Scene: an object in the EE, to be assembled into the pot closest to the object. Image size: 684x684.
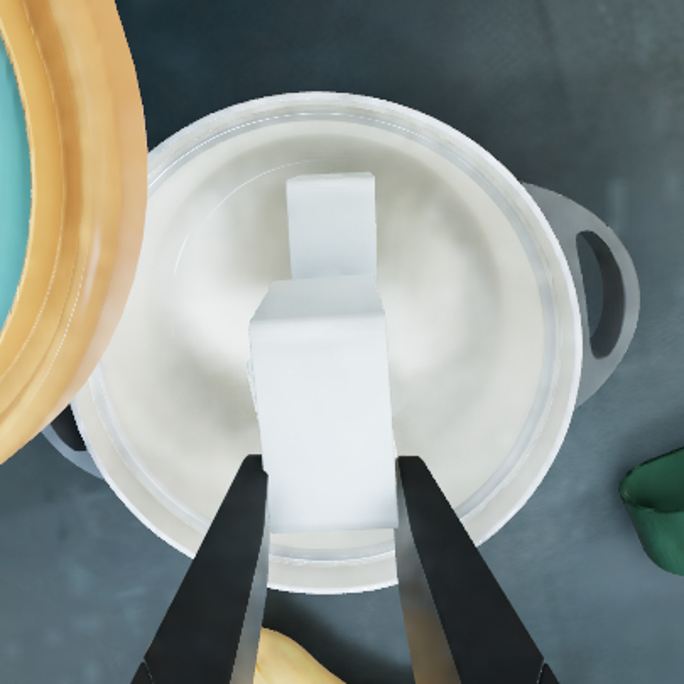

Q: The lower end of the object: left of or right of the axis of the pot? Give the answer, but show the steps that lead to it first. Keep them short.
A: Leading end at [329, 357], pot at [314, 362]
Gap along the axis ≈ 0.3 mm
Pushed straight in, it lands at [329, 356]
Its miss has a component of 14.2 px right
Scale that way ≈ 4.54 px/mm
Offset = 14.2 / 4.54 = 3.1 mm
Answer: Right
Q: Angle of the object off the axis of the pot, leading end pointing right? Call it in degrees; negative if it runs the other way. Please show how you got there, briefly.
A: Leading end at [329, 357]
30 mm back along its center line: [326, 414]
If it were straight, that would be at [325, 411]
The difference has a component of 1.3 px right
At about 5.93 px/mm, that's 1.3 / 5.93 = 0.2 mm
Its rear end leans asin(0.2 / 30) = 0° that way
Answer: 0
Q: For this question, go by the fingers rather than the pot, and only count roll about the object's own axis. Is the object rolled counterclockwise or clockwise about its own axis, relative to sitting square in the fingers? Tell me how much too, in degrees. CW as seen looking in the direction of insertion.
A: Counterclockwise, 5°
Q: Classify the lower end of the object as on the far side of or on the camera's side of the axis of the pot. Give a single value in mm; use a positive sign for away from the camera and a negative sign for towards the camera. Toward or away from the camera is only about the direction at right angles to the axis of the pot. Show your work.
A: Leading end at [329, 357], pot at [314, 362]
Gap along the axis ≈ 0.3 mm
Pushed straight in, it lands at [329, 356]
Its miss has a component of 7.3 px towards the camera
Scale that way ≈ 4.35 px/mm
Offset = 7.3 / 4.35 = 1.7 mm
Answer: -1.7
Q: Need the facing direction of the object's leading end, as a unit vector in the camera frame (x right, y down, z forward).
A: [0.05, -0.19, 0.98]
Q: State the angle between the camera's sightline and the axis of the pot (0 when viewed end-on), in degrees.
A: 18°
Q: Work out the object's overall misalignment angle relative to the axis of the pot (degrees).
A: 1°
